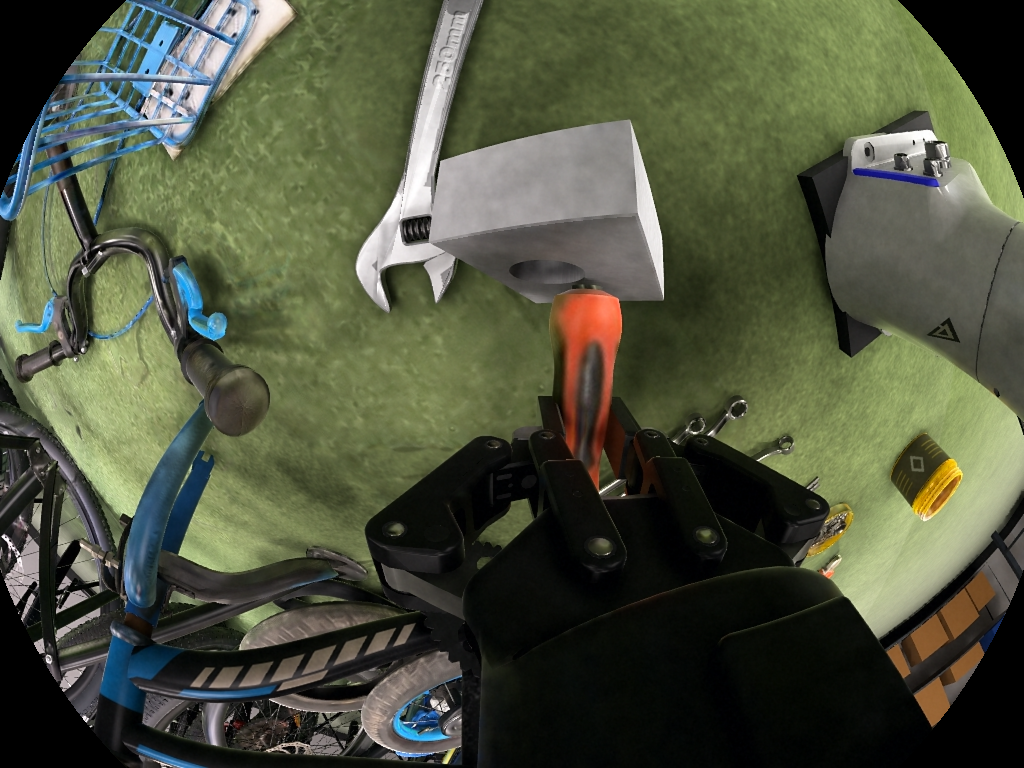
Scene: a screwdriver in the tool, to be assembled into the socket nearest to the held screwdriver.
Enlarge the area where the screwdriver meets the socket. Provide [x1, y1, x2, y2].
[410, 170, 760, 520]
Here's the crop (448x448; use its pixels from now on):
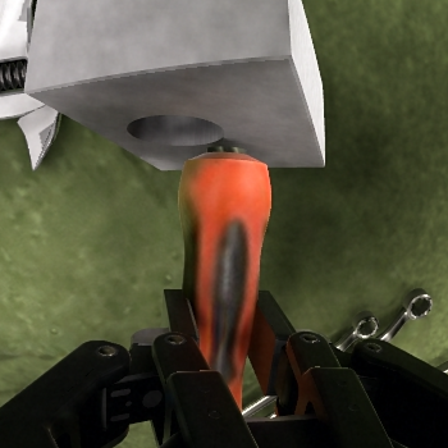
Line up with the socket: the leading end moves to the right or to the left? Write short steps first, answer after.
Leading end at [226, 149], socket at [175, 131]
Gap along the axis ≈ 4.4 mm
Pushed straight in, it lands at [226, 137]
Its miss has a component of 50.9 px to the right
Scale that way ≈ 2.92 px/mm
Offset = 50.9 / 2.92 = 17.4 mm
So: left
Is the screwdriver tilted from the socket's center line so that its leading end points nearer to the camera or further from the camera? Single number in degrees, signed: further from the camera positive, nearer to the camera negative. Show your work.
If it were straight, the screwdriver would be seen about 74° from end-on
It's seen about 82° from end-on
Its back end leans 82 - 74 = 8° further from the camera, so its leading end points nearer to the camera
So: -8
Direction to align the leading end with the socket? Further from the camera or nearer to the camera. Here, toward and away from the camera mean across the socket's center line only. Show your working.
Leading end at [226, 149], socket at [175, 131]
Gap along the axis ≈ 4.4 mm
Pushed straight in, it lands at [226, 137]
Its miss has a component of 3.2 px further from the camera
Scale that way ≈ 0.89 px/mm
Offset = 3.2 / 0.89 = 3.6 mm
So: nearer
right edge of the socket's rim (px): [224, 133]
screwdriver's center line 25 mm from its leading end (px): [223, 221]
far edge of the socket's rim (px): [177, 145]
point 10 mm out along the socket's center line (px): [174, 159]
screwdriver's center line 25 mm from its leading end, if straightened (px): [223, 221]
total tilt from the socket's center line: 8°
